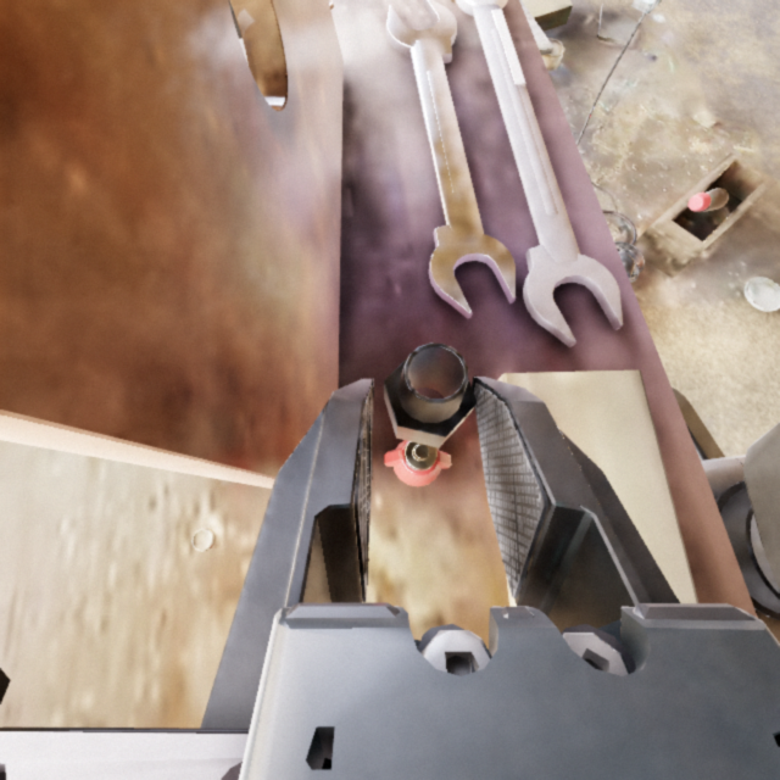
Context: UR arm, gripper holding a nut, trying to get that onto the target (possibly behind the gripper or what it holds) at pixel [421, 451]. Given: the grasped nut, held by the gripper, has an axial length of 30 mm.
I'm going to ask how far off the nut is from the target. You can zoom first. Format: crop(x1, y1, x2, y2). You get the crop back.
crop(350, 320, 490, 460)
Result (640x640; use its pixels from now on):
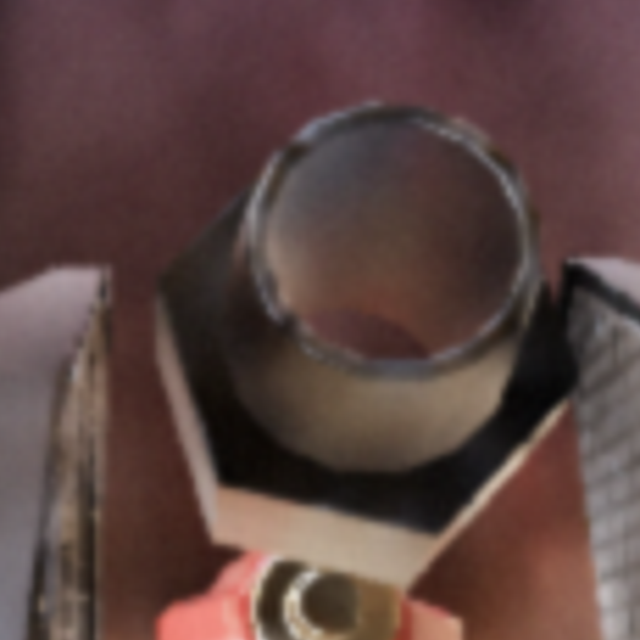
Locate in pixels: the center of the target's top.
(328, 602)
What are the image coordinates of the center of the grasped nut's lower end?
(344, 403)
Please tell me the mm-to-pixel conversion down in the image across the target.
14.3
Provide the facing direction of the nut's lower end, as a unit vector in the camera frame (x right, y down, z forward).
[0.00, 0.32, 0.95]
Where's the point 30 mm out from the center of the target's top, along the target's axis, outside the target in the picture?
(373, 508)
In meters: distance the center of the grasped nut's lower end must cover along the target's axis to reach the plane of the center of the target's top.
Hard to tell when looking along the axis: about 0.0090 to 0.0230 m. A look from the side would settle it.
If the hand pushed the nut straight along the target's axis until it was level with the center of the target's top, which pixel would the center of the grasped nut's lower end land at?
(326, 458)
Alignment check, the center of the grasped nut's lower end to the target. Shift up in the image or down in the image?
Down
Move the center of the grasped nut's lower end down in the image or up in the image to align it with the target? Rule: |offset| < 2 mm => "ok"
Down
